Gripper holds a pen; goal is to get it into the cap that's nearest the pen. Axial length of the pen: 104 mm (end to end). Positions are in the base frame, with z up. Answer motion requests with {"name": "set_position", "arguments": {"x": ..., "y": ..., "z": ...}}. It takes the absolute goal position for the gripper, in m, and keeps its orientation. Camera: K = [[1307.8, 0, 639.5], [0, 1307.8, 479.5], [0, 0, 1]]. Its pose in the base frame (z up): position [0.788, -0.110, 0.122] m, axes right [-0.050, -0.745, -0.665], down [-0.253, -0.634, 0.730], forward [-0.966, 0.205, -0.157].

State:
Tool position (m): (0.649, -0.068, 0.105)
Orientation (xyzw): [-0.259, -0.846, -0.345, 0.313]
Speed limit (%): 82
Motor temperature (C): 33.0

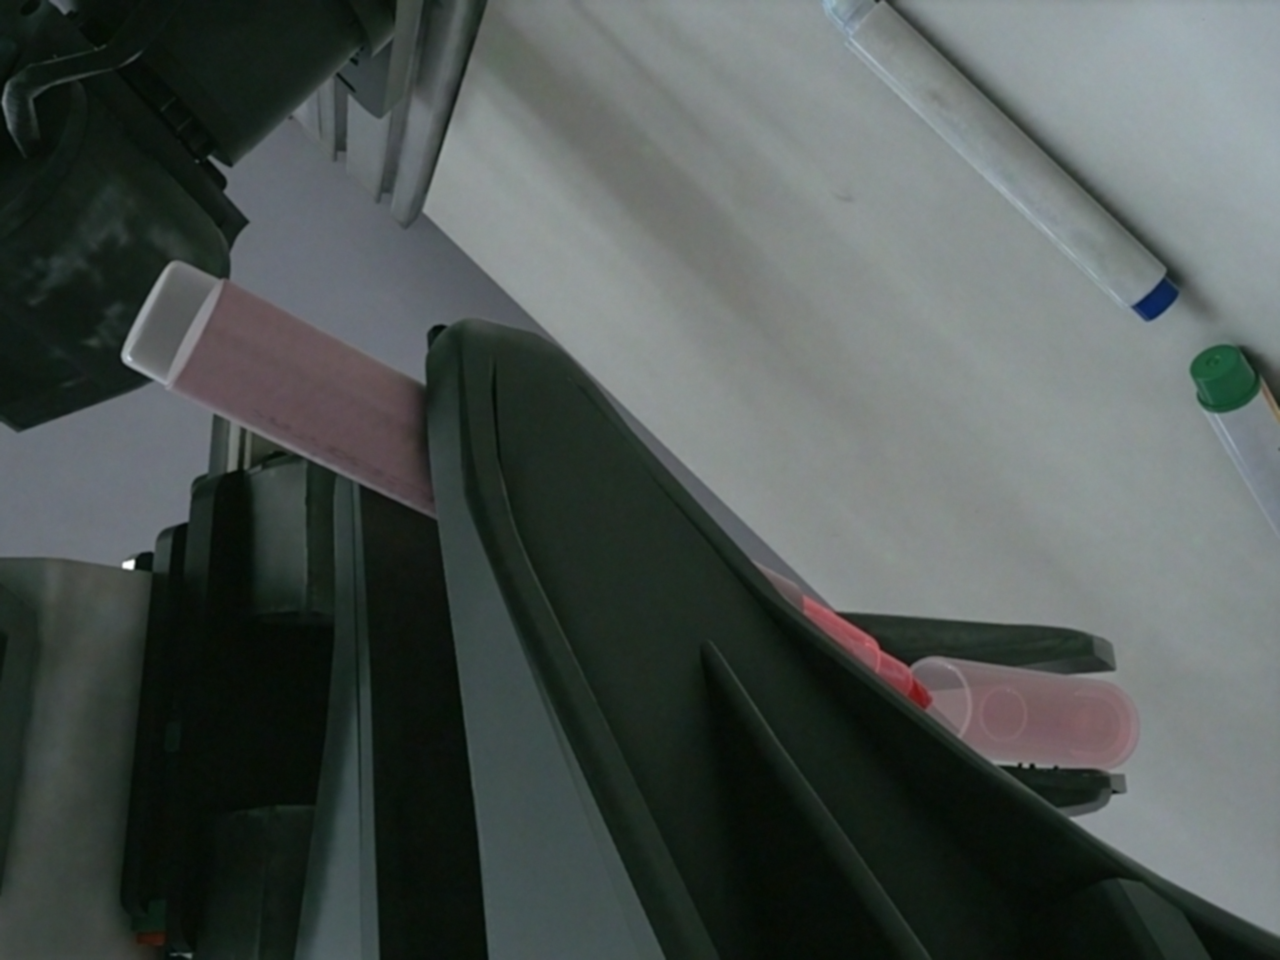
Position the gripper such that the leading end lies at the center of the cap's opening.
{"name": "set_position", "arguments": {"x": 0.645, "y": -0.069, "z": 0.104}}
